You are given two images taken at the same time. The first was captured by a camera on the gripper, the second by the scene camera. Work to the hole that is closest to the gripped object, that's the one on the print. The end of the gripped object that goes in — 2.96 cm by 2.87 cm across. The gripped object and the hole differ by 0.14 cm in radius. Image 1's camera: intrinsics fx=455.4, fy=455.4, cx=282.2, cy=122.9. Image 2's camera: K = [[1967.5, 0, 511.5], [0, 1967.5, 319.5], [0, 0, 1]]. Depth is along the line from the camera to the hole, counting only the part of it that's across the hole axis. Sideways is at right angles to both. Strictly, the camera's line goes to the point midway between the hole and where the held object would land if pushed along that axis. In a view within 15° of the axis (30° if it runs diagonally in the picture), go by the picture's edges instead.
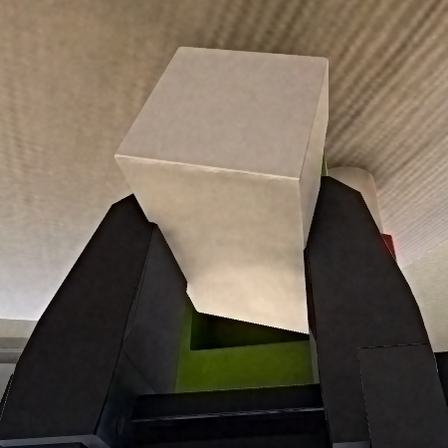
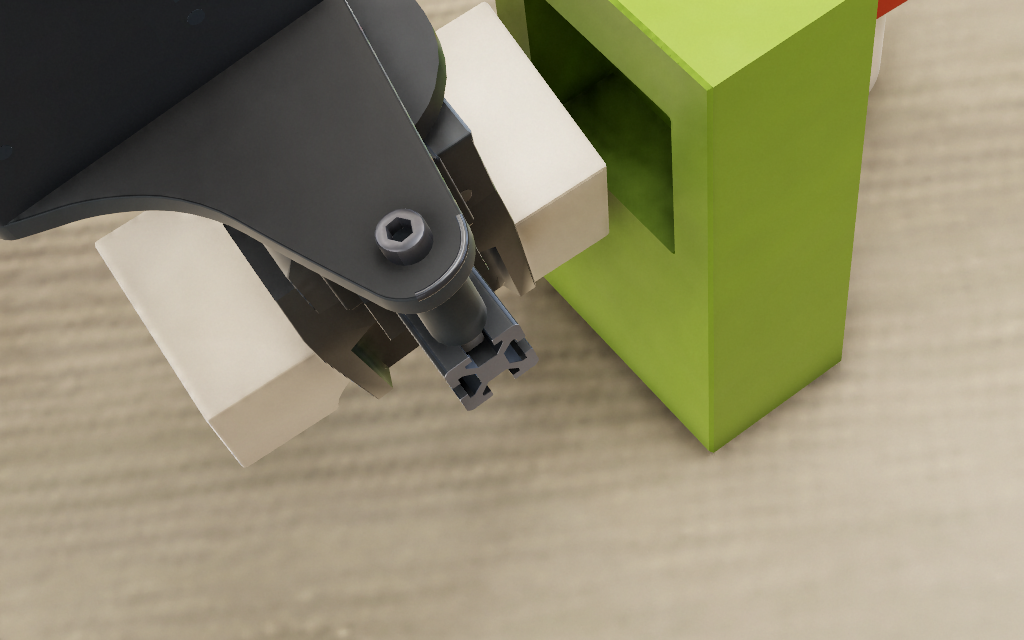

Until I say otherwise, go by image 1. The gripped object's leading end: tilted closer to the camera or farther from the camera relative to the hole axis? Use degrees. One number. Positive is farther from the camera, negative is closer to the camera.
-3
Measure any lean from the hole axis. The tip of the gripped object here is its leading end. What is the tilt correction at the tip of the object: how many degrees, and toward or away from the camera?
3° away from the camera
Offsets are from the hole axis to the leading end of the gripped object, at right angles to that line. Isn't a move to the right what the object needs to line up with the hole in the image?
No
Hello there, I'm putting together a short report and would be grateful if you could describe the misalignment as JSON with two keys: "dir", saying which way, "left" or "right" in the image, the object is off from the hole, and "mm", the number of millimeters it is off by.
{"dir": "right", "mm": 5.2}
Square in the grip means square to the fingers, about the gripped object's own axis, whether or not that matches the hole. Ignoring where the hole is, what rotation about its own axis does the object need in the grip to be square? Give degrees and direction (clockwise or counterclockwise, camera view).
15° counterclockwise
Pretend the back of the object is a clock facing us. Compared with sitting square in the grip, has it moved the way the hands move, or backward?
It has moved the way the hands move, 15°.
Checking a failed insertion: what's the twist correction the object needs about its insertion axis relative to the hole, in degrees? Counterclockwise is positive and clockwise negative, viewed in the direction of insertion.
15°
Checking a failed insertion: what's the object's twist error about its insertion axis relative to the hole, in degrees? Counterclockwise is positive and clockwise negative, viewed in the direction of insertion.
-15°
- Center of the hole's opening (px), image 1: (250, 283)
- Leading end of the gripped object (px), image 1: (266, 270)
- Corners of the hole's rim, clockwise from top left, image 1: (197, 235), (304, 223), (314, 339), (189, 351)
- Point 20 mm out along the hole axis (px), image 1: (233, 256)
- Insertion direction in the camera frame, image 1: [0.15, 0.60, 0.79]
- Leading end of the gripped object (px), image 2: (552, 119)
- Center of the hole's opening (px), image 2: (599, 119)
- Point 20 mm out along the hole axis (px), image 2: (484, 194)
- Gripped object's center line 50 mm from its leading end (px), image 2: (251, 309)
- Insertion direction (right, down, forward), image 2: [0.80, -0.54, 0.26]
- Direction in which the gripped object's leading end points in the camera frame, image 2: [0.83, -0.54, 0.13]
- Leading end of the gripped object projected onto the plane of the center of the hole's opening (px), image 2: (577, 103)
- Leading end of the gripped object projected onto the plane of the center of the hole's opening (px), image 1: (269, 276)
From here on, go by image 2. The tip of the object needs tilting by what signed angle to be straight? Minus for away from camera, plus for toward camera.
-8°
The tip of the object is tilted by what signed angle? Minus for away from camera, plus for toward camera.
+8°
